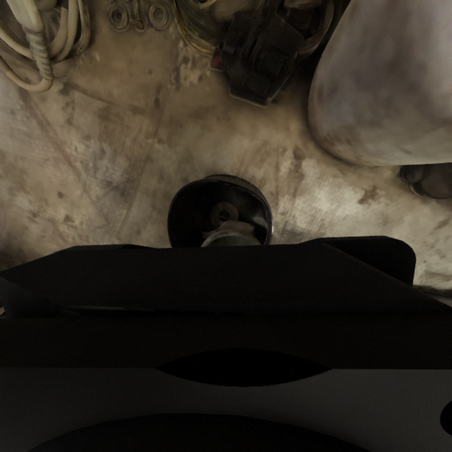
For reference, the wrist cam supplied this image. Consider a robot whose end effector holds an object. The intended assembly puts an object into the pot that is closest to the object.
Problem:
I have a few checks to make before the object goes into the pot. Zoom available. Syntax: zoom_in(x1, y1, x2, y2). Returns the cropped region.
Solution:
zoom_in(110, 150, 330, 370)
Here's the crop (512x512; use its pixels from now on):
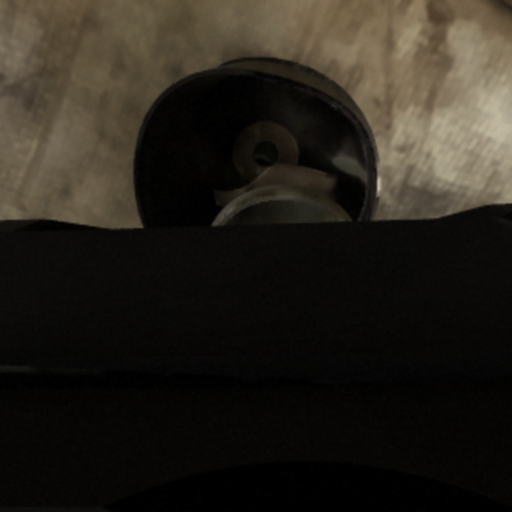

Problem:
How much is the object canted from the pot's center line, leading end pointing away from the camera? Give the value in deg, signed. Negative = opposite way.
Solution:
-10

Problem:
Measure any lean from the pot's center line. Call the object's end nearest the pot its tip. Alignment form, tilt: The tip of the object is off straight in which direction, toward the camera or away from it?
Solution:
The tip is off straight by 10° toward the camera.

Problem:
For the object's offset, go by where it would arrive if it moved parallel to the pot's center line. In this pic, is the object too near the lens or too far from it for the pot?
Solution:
Too far

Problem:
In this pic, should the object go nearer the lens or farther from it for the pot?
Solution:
Nearer
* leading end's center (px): (282, 254)
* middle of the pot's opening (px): (248, 197)
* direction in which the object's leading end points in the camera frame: [0.06, -0.39, 0.92]
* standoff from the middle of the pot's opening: 4.6 mm
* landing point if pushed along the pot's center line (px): (282, 247)
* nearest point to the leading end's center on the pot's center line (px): (247, 202)
